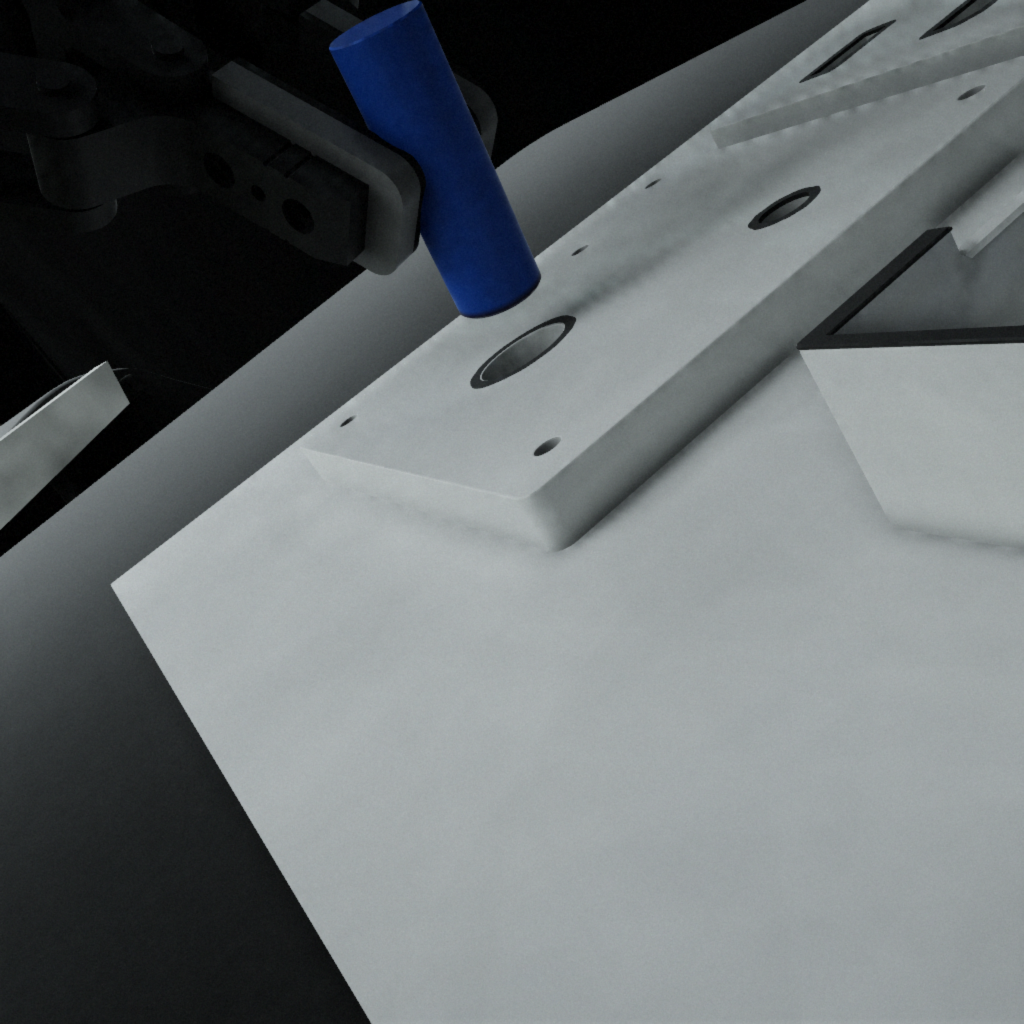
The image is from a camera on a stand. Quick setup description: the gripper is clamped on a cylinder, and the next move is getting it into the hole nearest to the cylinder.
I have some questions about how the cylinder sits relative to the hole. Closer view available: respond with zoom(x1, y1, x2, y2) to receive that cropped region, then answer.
zoom(220, 0, 700, 480)
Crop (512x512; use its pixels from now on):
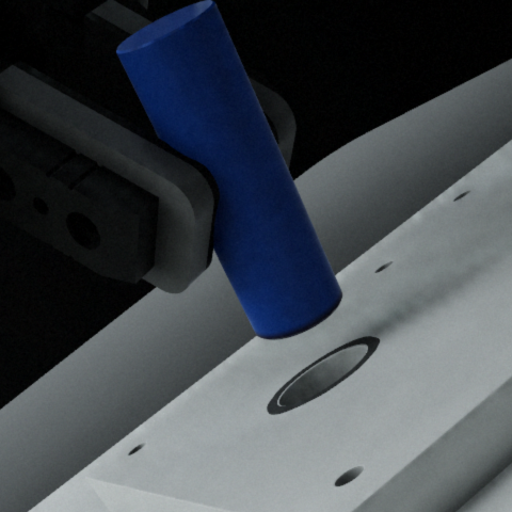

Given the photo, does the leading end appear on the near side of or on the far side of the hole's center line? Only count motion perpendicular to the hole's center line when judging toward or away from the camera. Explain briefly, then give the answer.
Leading end at (299, 314), hole at (322, 374)
Gap along the axis ≈ 9.0 mm
Pushed straight in, it lands at (327, 359)
Its miss has a component of 10.2 px to the far side
Scale that way ≈ 1.42 px/mm
Offset = 10.2 / 1.42 = 7.2 mm
Answer: Far side

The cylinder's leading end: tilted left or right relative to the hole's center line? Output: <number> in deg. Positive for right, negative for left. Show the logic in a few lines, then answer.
Leading end at (299, 314)
30 mm back along its center line: (221, 147)
If it were straight, that would be at (198, 154)
The difference has a component of 22.5 px right
At about 6.46 px/mm, that's 22.5 / 6.46 = 3.5 mm
Its rear end leans asin(3.5 / 30) = 7° that way, so its leading end points left
Answer: -7

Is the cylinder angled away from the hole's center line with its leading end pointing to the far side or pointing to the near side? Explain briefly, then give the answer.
If it were straight, the cylinder would be seen about 79° from end-on
It's seen about 68° from end-on
Its rear end leans 79 - 68 = 11° to the near side, so its leading end points to the far side
Answer: Far side
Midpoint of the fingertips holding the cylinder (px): (202, 182)
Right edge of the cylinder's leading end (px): (342, 292)
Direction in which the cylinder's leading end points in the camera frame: [0.39, 0.75, 0.54]
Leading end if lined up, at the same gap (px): (293, 328)
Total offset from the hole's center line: 7.5 mm
